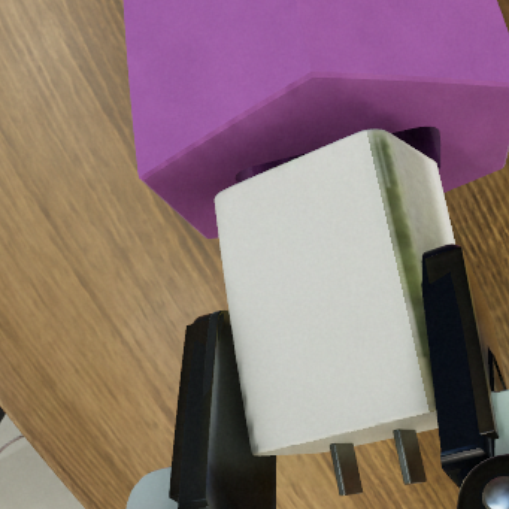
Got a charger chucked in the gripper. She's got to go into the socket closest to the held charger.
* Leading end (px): x=324, y=179
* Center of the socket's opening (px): x=343, y=171
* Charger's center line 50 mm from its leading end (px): x=372, y=447
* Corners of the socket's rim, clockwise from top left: x=229, y=172, x=442, y=120, x=440, y=172, x=262, y=215
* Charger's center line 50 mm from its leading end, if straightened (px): x=383, y=446
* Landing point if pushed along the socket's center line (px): x=316, y=142

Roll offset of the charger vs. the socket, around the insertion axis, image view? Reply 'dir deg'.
ccw 25

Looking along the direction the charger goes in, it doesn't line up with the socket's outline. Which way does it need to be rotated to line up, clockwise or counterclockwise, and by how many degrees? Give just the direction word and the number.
clockwise 25

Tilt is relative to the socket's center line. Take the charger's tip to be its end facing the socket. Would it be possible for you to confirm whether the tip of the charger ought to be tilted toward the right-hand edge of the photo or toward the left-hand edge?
It ought to be tilted toward the left-hand edge.

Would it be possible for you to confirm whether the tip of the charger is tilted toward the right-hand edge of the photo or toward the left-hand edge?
It is tilted toward the right-hand edge.

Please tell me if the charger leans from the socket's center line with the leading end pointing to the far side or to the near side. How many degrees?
Far side, 6 degrees

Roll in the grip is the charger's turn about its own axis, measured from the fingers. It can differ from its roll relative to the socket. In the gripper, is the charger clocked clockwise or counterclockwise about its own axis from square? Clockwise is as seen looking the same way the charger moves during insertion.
Counterclockwise

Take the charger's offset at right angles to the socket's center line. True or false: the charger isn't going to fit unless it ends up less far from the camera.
False

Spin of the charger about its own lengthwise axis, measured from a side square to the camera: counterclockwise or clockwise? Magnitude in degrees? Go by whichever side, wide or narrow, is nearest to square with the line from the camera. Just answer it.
Counterclockwise, 29 degrees

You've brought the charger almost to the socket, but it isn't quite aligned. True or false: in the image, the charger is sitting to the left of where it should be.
True
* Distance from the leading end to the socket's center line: 18 mm
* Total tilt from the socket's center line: 6 degrees
